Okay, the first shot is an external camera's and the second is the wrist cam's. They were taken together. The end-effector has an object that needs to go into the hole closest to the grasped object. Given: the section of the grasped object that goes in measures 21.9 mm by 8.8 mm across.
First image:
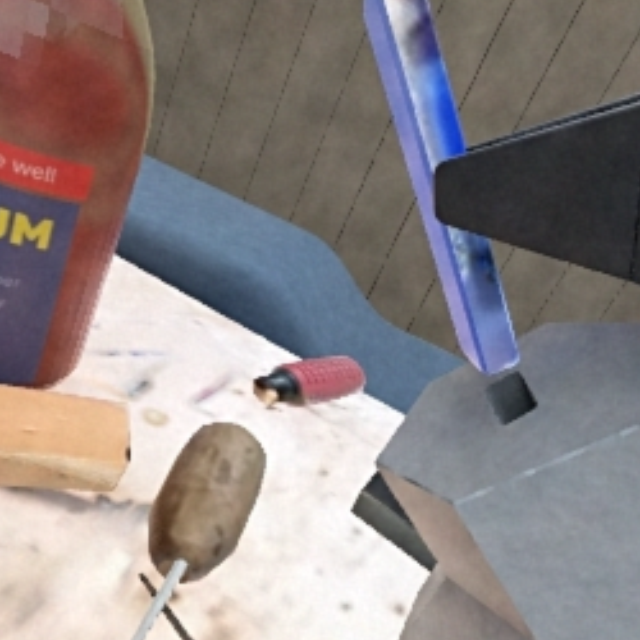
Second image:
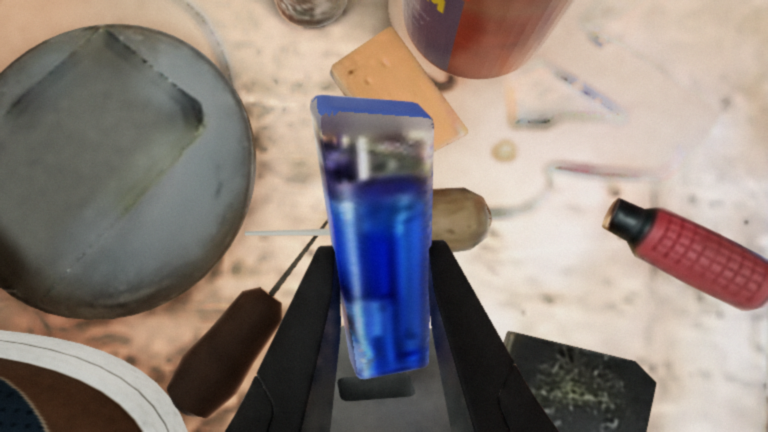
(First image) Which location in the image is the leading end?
(490, 359)
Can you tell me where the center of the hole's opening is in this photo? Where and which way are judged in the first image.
(509, 397)
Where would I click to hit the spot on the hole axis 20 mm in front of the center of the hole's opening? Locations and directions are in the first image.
(469, 324)
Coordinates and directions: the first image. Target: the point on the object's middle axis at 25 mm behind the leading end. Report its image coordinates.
(462, 256)
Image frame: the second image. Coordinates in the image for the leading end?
(389, 364)
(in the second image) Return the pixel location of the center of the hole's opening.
(375, 386)
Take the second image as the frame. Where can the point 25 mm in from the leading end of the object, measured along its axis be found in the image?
(385, 304)
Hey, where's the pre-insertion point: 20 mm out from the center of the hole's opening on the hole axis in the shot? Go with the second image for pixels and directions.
(370, 332)
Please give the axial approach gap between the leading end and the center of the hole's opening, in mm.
8.5 mm
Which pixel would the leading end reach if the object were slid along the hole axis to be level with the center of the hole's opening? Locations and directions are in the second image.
(391, 386)
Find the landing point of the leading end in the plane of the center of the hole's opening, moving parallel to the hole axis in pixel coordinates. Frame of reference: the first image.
(506, 388)
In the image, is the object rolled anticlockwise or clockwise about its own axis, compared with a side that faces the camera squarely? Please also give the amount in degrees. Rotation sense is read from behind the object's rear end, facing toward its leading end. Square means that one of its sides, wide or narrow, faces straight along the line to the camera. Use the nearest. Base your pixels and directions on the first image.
anticlockwise, 12.2°
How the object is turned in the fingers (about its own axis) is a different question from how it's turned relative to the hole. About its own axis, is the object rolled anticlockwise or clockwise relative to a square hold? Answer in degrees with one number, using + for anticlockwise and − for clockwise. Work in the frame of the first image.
9.9
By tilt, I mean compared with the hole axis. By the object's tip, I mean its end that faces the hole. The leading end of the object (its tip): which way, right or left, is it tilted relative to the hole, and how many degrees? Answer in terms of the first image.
Left, 11.6°
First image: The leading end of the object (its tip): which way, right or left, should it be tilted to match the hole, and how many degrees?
Right, 11.6°
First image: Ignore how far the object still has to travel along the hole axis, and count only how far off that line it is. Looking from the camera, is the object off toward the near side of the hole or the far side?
Far side
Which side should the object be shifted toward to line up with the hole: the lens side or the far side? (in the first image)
the lens side
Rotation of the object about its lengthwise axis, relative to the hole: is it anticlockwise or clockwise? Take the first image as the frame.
anticlockwise
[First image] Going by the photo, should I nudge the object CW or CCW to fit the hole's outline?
Nudge it 8.1° CW.
